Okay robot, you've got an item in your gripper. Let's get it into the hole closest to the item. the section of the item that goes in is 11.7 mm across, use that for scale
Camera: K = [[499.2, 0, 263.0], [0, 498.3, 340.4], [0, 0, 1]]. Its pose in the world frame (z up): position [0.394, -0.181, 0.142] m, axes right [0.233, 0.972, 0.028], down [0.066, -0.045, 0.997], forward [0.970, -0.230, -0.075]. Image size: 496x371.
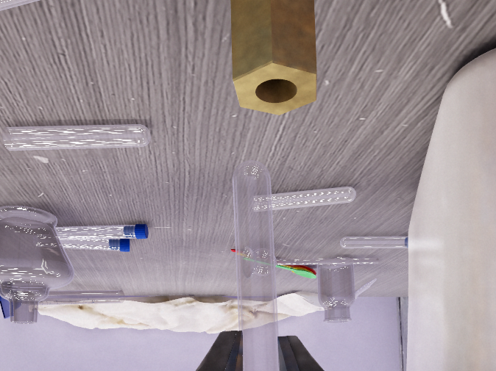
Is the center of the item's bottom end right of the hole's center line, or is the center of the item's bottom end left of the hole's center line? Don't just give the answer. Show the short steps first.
Leading end at (250, 161), hole at (276, 91)
Gap along the axis ≈ 19.9 mm
Pushed straight in, it lands at (249, 99)
Its miss has a component of 27.3 px left
Scale that way ≈ 3.27 px/mm
Offset = 27.3 / 3.27 = 8.3 mm
Final answer: Left
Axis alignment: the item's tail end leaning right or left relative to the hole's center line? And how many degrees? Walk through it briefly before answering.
Leading end at (250, 161)
50 mm back along its center line: (258, 323)
If it were straight, that would be at (255, 323)
The difference has a component of 2.9 px right
At about 3.34 px/mm, that's 2.9 / 3.34 = 0.9 mm
Its tail end leans asin(0.9 / 50) = 1° that way, so its leading end points left
Final answer: 1° right
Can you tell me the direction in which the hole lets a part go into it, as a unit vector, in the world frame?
[0.00, 0.00, -1.00]
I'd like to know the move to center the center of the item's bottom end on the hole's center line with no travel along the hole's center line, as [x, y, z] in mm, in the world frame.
[-1.9, 9.0, 0.0]
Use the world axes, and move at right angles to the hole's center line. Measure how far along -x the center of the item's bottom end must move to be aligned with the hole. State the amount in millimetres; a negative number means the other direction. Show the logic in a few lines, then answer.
Move right ≈ 8.4 mm, along [0.22, 0.98, 0.00]
Move farther from the camera ≈ -3.8 mm, along [0.98, -0.22, 0.00]
x: 8.4 × 0.22 + -3.8 × 0.98 = -1.9 mm
Final answer: 1.9
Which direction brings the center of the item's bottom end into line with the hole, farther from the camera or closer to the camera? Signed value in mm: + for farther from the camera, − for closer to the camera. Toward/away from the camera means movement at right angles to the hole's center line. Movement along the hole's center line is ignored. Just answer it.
-3.8
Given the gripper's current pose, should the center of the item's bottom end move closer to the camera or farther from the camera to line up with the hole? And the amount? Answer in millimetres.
3.8 mm closer
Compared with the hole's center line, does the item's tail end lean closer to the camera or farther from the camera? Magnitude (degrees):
0°
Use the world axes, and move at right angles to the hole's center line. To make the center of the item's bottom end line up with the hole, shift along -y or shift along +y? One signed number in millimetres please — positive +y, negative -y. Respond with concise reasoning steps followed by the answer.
Move right ≈ 8.4 mm, along [0.22, 0.98, 0.00]
Move farther from the camera ≈ -3.8 mm, along [0.98, -0.22, 0.00]
y: 8.4 × 0.98 + -3.8 × -0.22 = 9.1 mm
Final answer: 9.1
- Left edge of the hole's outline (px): (255, 92)
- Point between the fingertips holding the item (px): (258, 329)
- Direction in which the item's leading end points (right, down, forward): [-0.05, -1.00, 0.07]
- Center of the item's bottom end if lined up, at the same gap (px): (278, 155)
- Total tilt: 1°
